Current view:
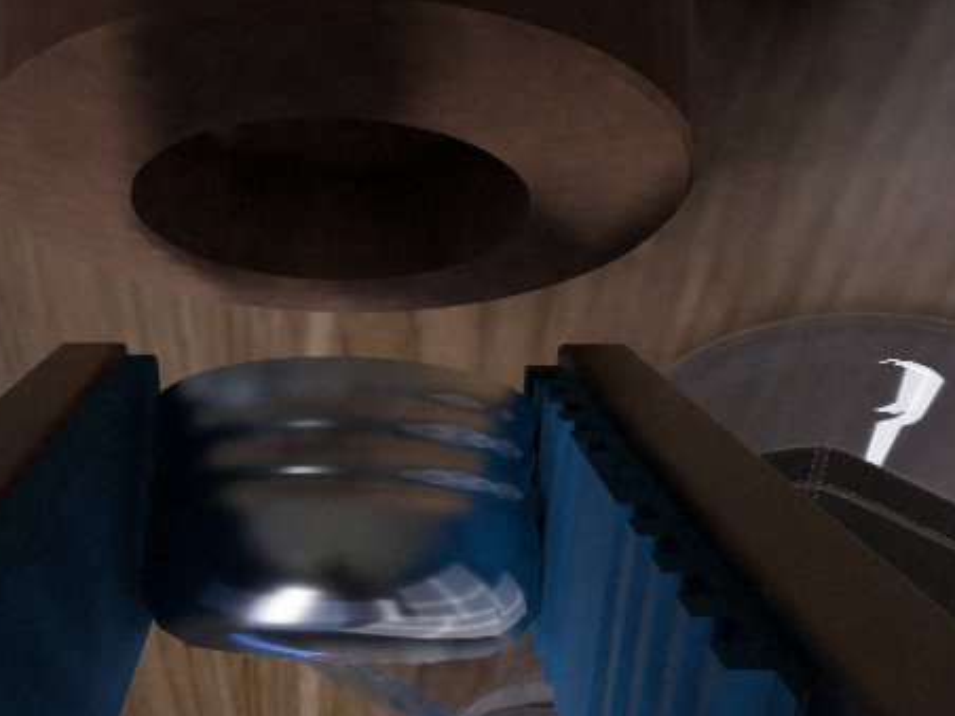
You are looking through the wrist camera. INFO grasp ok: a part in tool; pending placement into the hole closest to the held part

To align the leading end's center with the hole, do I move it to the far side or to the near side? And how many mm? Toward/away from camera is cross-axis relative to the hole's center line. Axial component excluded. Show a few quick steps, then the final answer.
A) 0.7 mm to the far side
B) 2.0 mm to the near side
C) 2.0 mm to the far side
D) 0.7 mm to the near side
Leading end at x=343, y=421, hole at x=329, y=216
Gap along the axis ≈ 18.4 mm
Pushed straight in, it lands at x=349, y=225
Its miss has a component of 8.7 px to the far side
Scale that way ≈ 4.3 px/mm
Offset = 8.7 / 4.3 = 2.0 mm
=> B
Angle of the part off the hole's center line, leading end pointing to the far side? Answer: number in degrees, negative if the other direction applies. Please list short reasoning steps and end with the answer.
If it were straight, the part would be seen about 80° from end-on
It's seen about 74° from end-on
Its rear end leans 80 - 74 = 6° to the near side, so its leading end points to the far side
=> +6
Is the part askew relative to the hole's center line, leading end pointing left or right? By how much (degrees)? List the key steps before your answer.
Leading end at x=343, y=421
20 mm back along its center line: x=337, y=649
If it were straight, that would be at x=335, y=648
The difference has a component of 1.2 px right
At about 11.68 px/mm, that's 1.2 / 11.68 = 0.1 mm
Its rear end leans asin(0.1 / 20) = 0° that way
=> 0 deg
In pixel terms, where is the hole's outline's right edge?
x=526, y=221
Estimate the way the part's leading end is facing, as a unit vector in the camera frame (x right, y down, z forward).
[0.04, -0.97, 0.23]
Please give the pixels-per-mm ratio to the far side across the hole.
4.4
